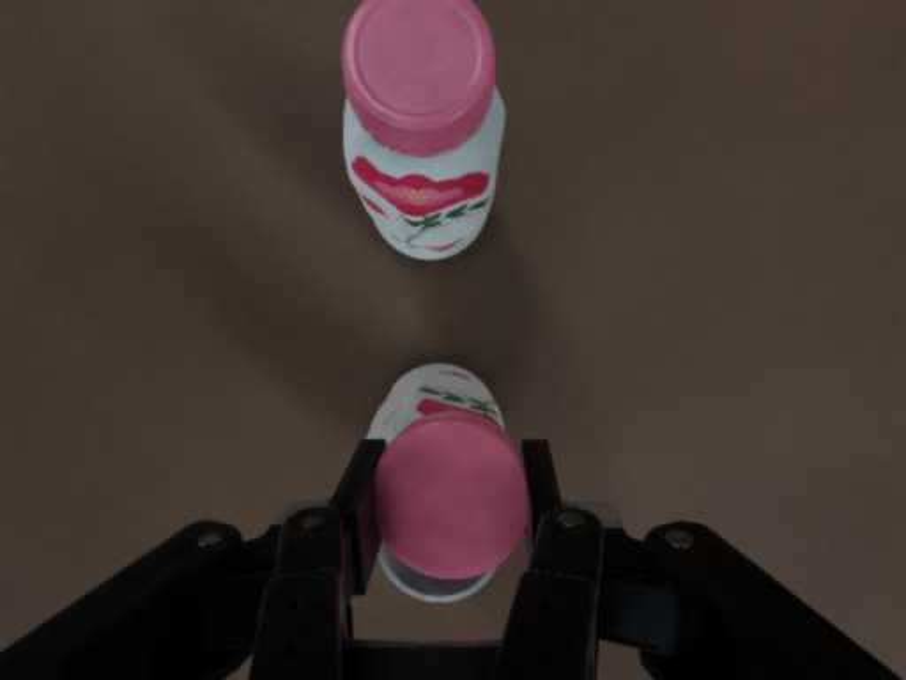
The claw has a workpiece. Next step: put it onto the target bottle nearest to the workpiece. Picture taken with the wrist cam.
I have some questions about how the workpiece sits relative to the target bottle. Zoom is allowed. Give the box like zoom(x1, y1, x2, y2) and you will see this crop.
zoom(260, 260, 680, 680)
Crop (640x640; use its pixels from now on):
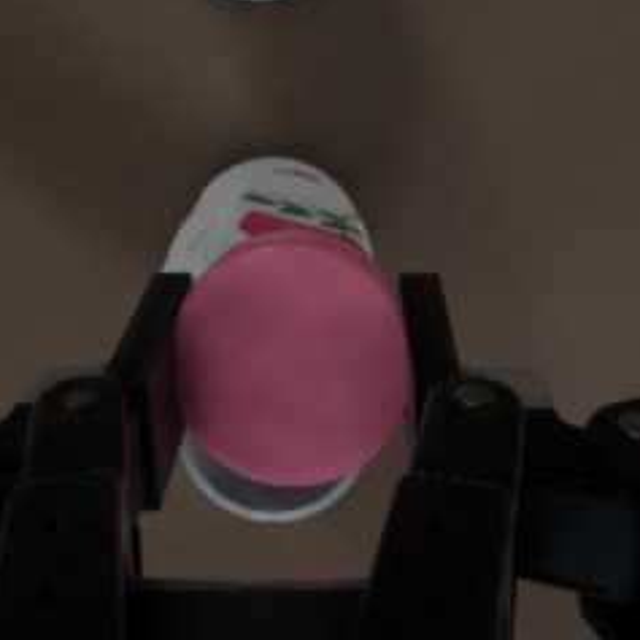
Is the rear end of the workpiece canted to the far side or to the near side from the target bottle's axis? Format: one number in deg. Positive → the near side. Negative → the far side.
+2
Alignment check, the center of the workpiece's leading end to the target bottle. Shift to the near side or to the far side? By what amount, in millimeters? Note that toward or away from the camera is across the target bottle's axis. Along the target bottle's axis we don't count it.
14.6 mm to the far side
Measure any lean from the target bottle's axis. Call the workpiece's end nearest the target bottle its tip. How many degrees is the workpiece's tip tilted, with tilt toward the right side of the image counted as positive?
5°
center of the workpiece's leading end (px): (294, 346)
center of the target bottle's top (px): (274, 426)
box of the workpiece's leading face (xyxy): [178, 229, 411, 462]
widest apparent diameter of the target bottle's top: 199 px
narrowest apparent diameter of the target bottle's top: 194 px
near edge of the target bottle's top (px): (270, 327)
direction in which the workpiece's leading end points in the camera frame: [0.06, -0.01, 1.00]
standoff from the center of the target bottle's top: 2.4 mm
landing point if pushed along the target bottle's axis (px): (294, 342)
